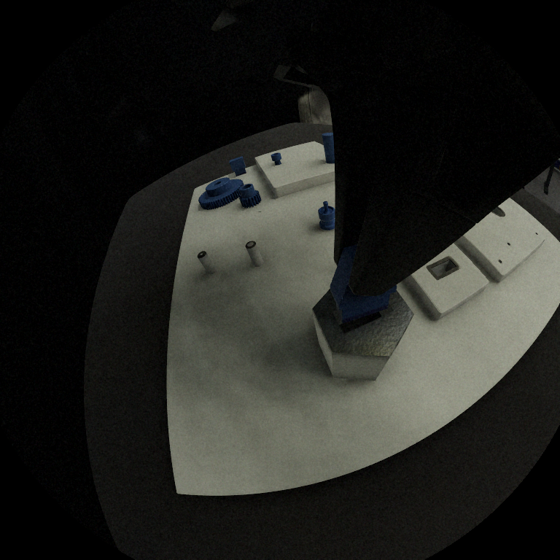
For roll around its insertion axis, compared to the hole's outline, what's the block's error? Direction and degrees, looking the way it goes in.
Clockwise 5°
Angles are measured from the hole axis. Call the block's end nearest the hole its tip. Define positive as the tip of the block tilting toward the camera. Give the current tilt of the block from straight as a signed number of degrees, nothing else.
8
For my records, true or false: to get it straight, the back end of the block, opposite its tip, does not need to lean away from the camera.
True
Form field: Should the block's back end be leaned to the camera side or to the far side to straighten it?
The back end should be leaned 8° to the camera side.
